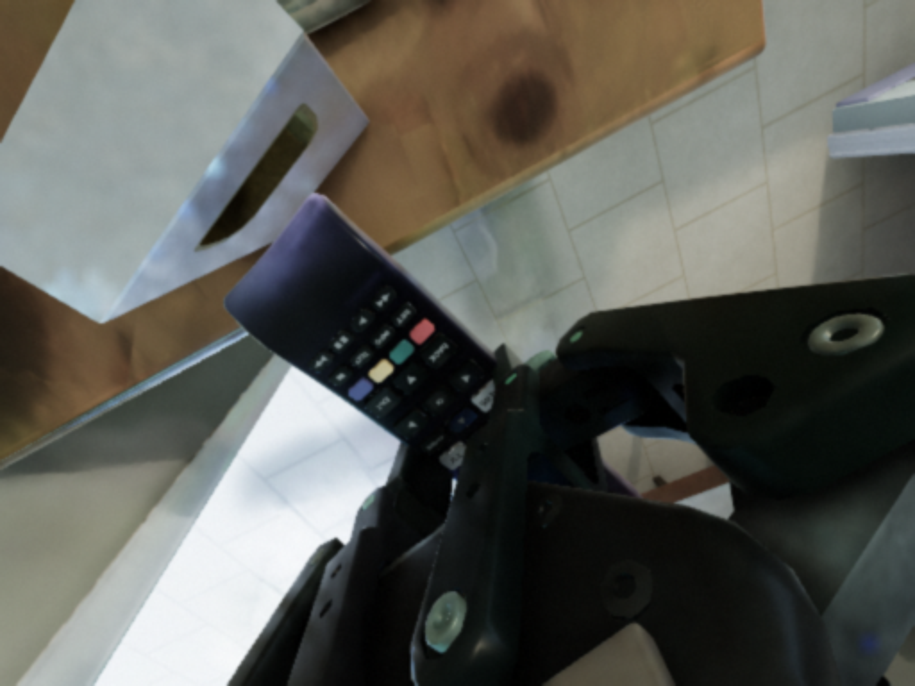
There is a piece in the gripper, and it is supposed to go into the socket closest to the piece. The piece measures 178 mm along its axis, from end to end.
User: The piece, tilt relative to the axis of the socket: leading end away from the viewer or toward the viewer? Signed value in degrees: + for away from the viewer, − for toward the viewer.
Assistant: -1
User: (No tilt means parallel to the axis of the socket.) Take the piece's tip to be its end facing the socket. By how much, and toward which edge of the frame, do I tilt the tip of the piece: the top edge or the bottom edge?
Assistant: 2° toward the bottom edge
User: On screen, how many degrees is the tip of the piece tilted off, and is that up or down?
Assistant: 2°, up
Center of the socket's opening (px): (264, 182)
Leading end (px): (270, 244)
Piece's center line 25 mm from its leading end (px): (339, 301)
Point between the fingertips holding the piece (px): (471, 406)
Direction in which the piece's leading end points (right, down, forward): [-0.68, -0.63, -0.38]
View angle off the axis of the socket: 77 degrees
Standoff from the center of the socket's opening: 11.4 mm
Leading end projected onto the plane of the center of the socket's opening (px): (233, 215)
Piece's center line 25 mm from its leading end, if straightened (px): (341, 299)
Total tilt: 2 degrees
